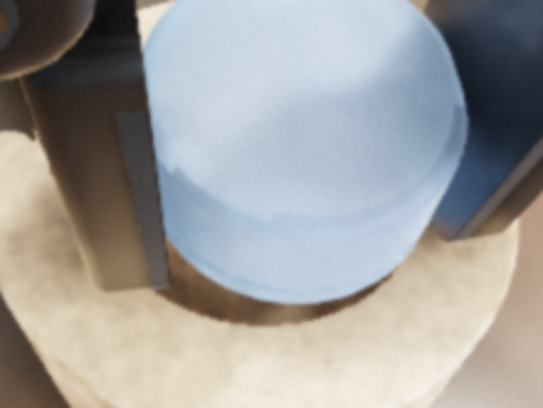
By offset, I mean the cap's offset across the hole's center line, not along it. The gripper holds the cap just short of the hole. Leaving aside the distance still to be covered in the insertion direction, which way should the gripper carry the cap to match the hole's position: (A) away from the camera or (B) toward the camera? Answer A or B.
A
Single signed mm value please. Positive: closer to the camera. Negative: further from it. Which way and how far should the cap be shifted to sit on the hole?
-0.7
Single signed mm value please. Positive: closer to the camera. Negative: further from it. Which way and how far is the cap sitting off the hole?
0.7
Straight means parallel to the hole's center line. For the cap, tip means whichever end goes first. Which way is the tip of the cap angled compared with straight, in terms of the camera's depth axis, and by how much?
Away from the camera, 5.5°
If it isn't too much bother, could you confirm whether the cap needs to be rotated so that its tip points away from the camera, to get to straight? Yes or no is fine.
No
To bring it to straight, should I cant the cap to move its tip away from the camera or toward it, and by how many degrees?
Tip toward the camera, 5.5°
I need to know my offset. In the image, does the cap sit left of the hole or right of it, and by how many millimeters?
Right of it, 3.0 mm
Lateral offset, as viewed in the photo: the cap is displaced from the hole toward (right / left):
Right
